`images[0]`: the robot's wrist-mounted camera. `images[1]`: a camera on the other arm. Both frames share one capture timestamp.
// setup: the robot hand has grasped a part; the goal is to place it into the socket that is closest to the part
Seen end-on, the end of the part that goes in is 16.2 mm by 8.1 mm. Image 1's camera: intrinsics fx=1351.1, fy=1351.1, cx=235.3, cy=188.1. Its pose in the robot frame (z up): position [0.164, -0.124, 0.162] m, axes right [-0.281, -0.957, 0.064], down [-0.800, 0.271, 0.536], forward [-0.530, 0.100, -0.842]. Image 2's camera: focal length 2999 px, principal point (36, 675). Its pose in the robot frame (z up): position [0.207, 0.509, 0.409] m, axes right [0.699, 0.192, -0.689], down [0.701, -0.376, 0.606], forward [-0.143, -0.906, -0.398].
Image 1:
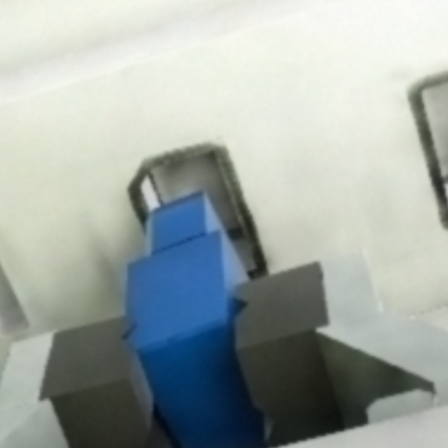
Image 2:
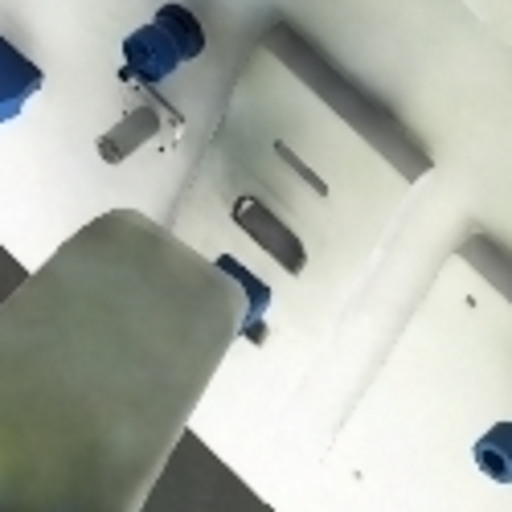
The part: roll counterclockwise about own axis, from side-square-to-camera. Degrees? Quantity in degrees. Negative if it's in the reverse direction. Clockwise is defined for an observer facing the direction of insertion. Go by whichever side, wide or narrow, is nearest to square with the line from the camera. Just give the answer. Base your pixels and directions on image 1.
21
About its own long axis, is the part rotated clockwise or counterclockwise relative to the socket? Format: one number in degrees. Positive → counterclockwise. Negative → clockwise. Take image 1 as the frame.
6
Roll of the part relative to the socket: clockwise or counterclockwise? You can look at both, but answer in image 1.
Counterclockwise
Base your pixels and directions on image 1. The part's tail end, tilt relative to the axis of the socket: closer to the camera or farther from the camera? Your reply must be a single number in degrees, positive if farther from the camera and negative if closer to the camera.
-1
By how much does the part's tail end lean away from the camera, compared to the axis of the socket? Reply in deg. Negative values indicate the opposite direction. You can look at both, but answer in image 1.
-1
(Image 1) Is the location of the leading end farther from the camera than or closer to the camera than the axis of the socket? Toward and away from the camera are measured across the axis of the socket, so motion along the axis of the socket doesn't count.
Closer
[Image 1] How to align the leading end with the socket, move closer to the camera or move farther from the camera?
Farther
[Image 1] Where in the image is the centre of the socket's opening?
(197, 223)
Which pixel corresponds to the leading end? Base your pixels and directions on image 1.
(199, 252)
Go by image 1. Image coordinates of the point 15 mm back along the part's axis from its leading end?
(203, 329)
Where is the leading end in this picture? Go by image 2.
(246, 280)
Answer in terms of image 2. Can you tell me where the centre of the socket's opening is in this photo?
(270, 233)
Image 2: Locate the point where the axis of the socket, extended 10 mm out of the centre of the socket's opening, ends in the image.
(243, 256)
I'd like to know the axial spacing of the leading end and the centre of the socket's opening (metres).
0.0135
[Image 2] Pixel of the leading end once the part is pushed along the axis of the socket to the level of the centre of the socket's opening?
(282, 249)
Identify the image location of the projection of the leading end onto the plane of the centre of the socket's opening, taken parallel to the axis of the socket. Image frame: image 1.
(195, 192)
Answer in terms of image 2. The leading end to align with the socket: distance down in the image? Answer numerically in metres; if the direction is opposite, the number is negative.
-0.0048
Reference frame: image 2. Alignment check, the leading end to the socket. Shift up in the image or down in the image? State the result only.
Up
